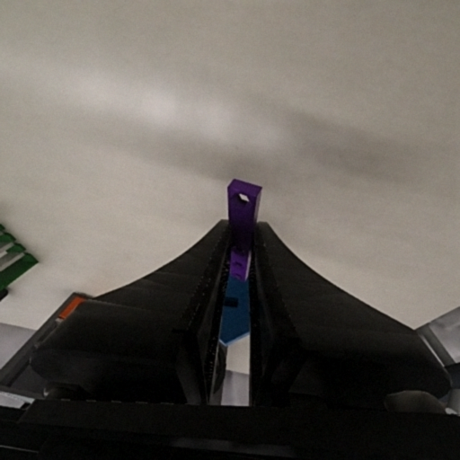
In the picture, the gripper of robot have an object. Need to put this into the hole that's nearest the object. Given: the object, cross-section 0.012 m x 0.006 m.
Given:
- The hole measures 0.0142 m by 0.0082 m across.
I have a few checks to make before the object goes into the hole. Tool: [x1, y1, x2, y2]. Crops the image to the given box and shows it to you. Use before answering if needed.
[190, 230, 290, 330]
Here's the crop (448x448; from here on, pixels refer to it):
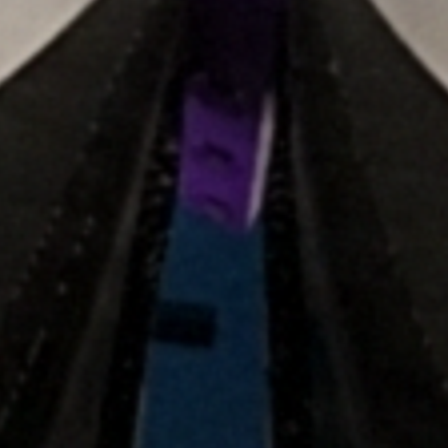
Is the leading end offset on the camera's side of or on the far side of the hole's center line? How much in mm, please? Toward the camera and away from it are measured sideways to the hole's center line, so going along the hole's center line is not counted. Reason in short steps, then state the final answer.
Leading end at (220, 206), hole at (179, 322)
Gap along the axis ≈ 33.7 mm
Pushed straight in, it lands at (219, 275)
Its miss has a component of 45.3 px away from the camera
Scale that way ≈ 5.1 px/mm
Offset = 45.3 / 5.1 = 8.9 mm
So: 8.9 mm to the far side
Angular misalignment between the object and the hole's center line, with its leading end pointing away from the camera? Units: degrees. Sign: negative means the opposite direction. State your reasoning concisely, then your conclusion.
Leading end at (220, 206)
50 mm back along its center line: (230, 41)
If it were straight, that would be at (223, 31)
The difference has a component of 10.0 px towards the camera
At about 6.79 px/mm, that's 10.0 / 6.79 = 1.5 mm
Its rear end leans asin(1.5 / 50) = 2° that way, so its leading end points away from the camera
So: +2
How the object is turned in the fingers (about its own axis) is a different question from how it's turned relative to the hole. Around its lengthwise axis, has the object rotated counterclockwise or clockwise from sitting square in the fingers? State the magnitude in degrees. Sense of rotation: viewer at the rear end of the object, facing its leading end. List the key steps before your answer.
Across its leading end, its midline runs from (189, 191) to (252, 221)
Square in the fingers, that would run from (185, 203) to (255, 208)
So it's rolled about 22° clockwise
So: 22° clockwise
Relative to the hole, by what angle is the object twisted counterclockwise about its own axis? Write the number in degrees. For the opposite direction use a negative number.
-20
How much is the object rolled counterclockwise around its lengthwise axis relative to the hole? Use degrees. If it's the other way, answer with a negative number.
-20
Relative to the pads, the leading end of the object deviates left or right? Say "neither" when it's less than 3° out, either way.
neither
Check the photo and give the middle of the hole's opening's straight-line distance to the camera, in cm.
16.6 cm
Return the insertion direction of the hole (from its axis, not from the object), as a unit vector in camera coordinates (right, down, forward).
[0.03, 0.63, 0.78]
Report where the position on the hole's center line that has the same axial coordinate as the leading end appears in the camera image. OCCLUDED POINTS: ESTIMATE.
(171, 259)
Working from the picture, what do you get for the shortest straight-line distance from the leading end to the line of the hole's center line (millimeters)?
12.3
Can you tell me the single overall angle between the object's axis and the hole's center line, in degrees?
2
